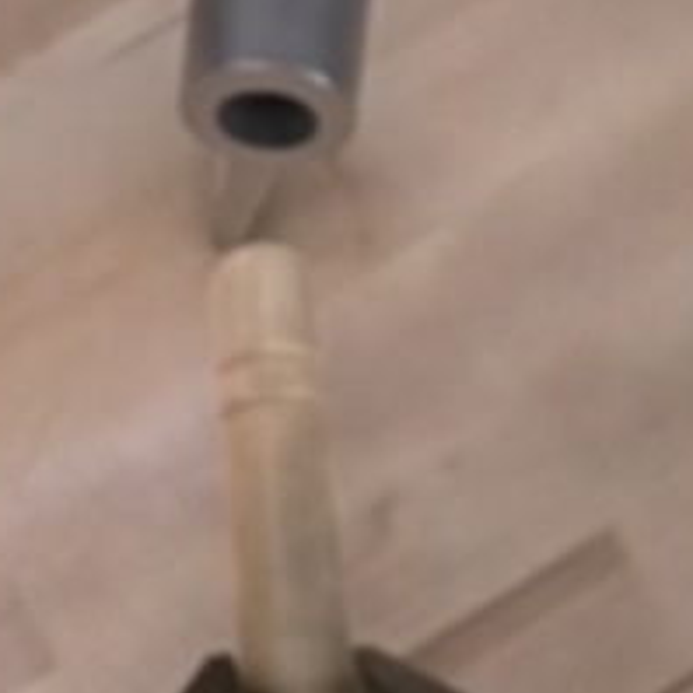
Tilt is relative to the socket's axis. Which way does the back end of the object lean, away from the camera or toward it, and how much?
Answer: Toward the camera, 12 degrees.

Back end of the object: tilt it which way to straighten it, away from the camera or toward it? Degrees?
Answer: Away from the camera, 12°

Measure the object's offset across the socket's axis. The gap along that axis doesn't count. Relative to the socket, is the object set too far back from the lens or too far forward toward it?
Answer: Too far forward toward the lens, 2.3 mm.

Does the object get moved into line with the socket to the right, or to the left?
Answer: left

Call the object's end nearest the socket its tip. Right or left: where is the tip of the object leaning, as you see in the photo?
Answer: left
